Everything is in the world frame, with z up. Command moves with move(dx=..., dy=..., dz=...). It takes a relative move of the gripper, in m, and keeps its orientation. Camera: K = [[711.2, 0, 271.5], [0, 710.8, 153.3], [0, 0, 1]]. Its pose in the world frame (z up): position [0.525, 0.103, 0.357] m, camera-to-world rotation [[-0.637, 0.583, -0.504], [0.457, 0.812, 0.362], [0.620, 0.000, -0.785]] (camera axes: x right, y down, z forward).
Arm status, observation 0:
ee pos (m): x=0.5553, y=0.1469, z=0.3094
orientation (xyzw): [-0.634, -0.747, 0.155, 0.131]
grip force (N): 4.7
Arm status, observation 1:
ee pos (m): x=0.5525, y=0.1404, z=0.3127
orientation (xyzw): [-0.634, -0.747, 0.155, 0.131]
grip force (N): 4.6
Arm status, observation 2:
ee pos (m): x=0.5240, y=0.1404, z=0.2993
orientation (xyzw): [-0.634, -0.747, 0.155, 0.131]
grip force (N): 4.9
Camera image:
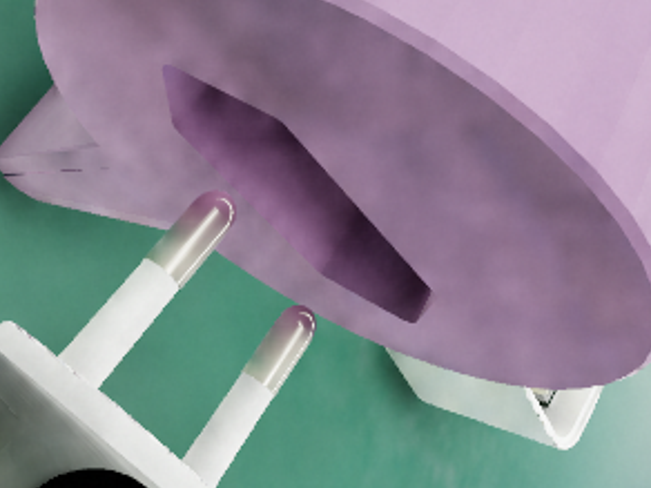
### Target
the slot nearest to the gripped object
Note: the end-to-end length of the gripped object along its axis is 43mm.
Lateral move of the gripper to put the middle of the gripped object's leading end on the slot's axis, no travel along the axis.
move(dx=0.0011, dy=-0.0045, dz=0.0072)
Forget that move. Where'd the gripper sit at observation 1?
x=0.5525, y=0.1404, z=0.3127
